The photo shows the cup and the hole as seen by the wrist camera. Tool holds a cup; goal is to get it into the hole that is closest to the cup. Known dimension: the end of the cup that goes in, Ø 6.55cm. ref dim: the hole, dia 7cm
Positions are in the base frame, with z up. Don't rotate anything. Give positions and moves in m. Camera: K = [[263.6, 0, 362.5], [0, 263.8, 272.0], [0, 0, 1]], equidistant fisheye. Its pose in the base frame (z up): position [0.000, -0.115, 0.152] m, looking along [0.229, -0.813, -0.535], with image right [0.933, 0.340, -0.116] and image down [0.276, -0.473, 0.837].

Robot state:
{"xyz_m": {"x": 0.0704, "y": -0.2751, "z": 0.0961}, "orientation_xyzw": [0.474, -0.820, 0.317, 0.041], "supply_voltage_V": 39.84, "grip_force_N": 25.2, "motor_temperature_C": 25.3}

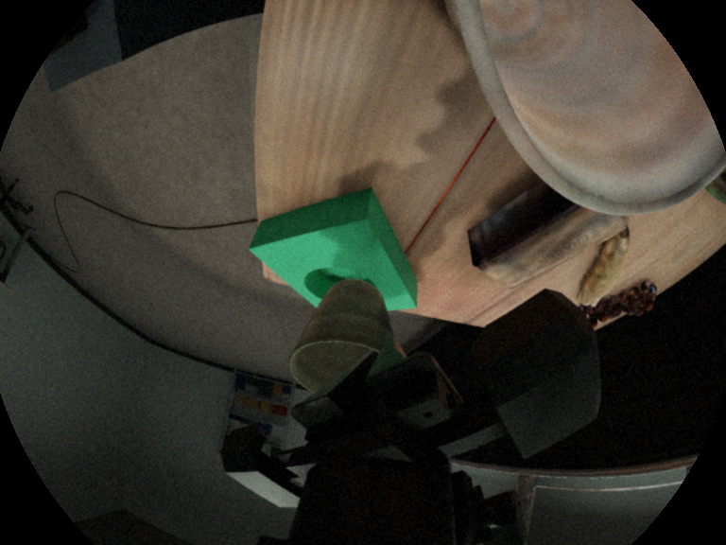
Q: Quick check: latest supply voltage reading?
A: 39.84 V
